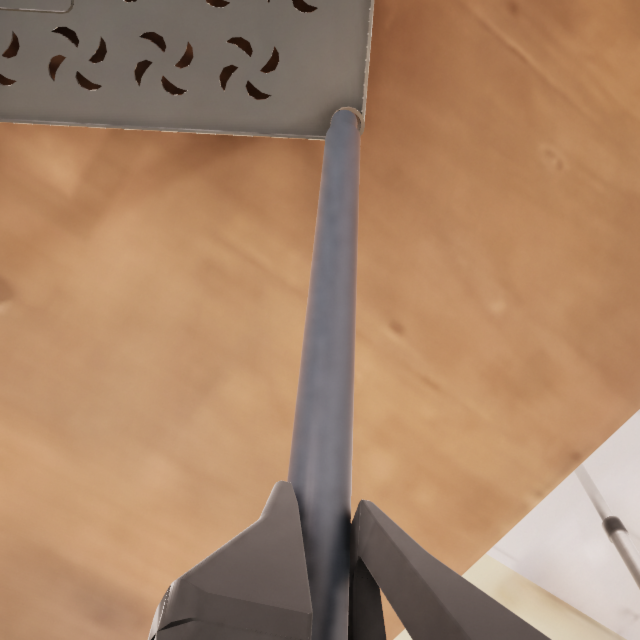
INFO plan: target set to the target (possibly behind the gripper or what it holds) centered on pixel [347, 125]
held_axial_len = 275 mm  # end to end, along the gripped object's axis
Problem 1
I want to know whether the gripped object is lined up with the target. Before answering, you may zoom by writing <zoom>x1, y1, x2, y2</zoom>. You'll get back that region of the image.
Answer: <zoom>280, 80, 380, 180</zoom>
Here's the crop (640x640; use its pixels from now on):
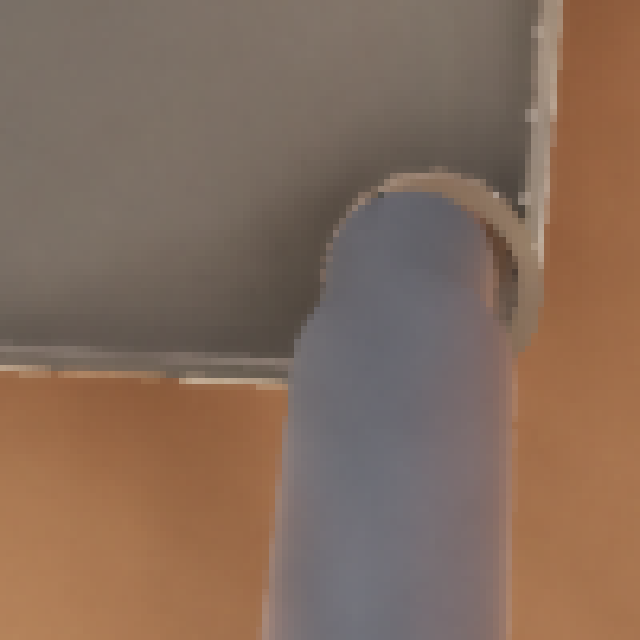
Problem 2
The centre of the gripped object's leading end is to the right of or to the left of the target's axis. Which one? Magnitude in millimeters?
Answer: 2.0 mm left
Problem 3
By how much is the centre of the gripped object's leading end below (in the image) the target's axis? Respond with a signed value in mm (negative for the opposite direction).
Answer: -2.4
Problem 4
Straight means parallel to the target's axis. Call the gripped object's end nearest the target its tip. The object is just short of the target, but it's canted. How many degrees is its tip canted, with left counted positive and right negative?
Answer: -3.9°
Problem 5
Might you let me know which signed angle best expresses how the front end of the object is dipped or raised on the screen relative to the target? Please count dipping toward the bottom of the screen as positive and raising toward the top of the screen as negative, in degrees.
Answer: -13.3°
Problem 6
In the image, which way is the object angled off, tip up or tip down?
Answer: Tip up
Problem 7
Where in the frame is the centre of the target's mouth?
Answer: (433, 290)
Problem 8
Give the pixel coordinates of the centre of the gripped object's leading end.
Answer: (410, 271)
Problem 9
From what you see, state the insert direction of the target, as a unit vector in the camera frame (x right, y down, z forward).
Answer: [-0.01, -0.42, 0.91]
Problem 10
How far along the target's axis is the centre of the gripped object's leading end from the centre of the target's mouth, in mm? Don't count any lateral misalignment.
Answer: Unclear when looking along the axis: probably 0 to 25 mm. A side view would settle it.
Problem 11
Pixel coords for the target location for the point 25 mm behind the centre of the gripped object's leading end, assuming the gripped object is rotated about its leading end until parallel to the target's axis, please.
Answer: (426, 337)
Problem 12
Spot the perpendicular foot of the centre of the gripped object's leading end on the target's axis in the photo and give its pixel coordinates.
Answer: (437, 304)
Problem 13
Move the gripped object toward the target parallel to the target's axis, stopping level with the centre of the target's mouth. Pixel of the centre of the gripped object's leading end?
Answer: (407, 257)
